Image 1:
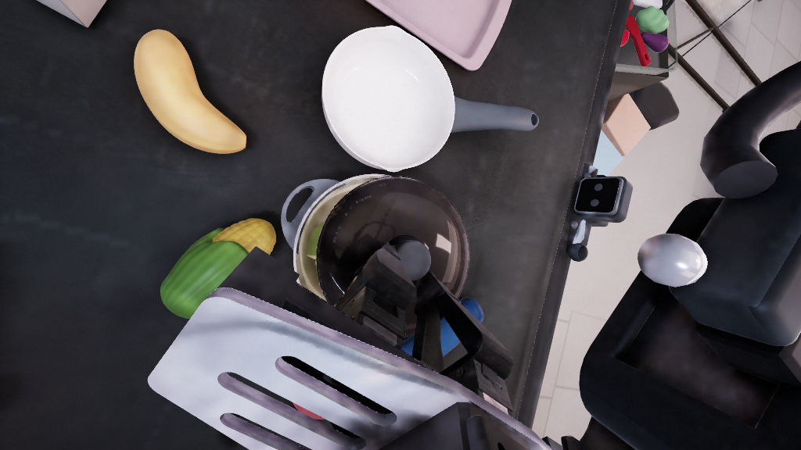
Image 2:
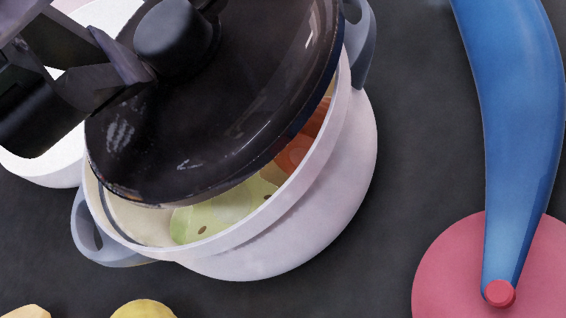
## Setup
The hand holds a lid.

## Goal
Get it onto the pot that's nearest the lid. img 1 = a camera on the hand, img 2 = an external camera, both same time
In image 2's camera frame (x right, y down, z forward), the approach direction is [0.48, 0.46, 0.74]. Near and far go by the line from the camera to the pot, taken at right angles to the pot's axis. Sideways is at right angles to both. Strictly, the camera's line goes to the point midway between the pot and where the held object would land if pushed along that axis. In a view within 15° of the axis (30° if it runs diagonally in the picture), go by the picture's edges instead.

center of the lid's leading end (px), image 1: (397,256)
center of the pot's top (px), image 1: (379,254)
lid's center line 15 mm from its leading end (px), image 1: (404,257)
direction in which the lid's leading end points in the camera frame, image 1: [-0.35, 0.02, 0.94]
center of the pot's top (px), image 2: (199,106)
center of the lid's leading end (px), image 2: (209,73)
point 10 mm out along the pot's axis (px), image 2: (183,92)
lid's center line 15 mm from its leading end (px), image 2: (185,49)
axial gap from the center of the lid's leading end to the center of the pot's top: 3.6 mm
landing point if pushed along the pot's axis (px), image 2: (214,78)
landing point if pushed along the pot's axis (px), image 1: (395,255)
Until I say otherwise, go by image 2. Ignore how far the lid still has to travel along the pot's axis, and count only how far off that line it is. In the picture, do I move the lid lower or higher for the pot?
Move it lower in the picture.
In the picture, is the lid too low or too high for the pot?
It's too high in the picture.
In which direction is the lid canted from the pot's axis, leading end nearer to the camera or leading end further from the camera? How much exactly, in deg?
1.6 degrees nearer
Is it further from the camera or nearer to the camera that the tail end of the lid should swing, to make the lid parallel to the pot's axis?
nearer
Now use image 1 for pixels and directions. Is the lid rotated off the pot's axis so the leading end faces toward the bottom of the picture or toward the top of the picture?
down
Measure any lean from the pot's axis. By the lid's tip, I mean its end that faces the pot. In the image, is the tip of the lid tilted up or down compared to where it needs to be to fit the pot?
down
